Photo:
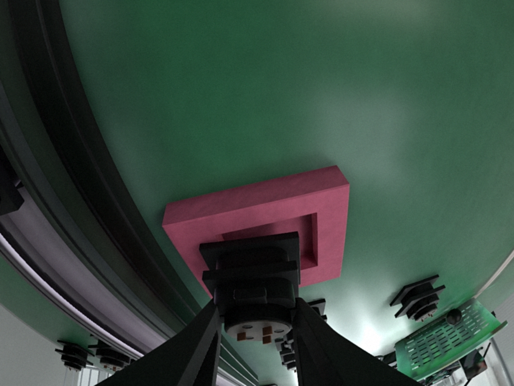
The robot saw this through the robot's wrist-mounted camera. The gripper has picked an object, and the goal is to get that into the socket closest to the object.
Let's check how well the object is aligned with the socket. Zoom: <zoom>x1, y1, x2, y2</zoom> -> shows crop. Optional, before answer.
<zoom>160, 146, 400, 386</zoom>
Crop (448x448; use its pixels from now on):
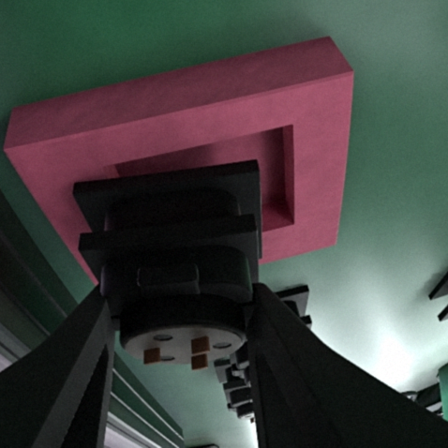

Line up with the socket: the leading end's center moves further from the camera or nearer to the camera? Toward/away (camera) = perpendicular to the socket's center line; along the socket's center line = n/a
nearer

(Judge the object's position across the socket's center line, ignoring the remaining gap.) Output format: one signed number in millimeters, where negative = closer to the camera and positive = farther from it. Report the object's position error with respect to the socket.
3

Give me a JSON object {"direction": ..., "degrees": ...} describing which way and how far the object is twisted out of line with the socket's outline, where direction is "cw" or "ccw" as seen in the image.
{"direction": "cw", "degrees": 2}

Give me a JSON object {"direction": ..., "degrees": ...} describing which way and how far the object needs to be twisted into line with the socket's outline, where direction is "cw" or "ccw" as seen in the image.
{"direction": "ccw", "degrees": 2}

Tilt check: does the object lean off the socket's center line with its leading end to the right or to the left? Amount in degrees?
right, 4°

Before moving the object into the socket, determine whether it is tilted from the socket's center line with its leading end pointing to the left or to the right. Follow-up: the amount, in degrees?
right, 4°

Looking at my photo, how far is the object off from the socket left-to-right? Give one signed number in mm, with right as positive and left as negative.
-10 mm

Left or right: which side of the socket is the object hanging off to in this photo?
left

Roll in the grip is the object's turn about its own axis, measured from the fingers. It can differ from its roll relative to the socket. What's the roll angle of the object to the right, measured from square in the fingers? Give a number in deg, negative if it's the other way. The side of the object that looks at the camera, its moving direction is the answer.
-9

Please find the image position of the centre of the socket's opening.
(210, 200)

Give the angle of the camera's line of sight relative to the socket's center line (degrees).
53°

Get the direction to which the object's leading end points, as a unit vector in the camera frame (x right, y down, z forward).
[-0.05, -0.63, 0.78]

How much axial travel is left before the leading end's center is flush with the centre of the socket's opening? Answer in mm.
3 mm

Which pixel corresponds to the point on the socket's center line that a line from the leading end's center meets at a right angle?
(212, 208)

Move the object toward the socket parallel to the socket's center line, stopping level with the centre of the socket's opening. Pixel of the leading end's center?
(175, 212)
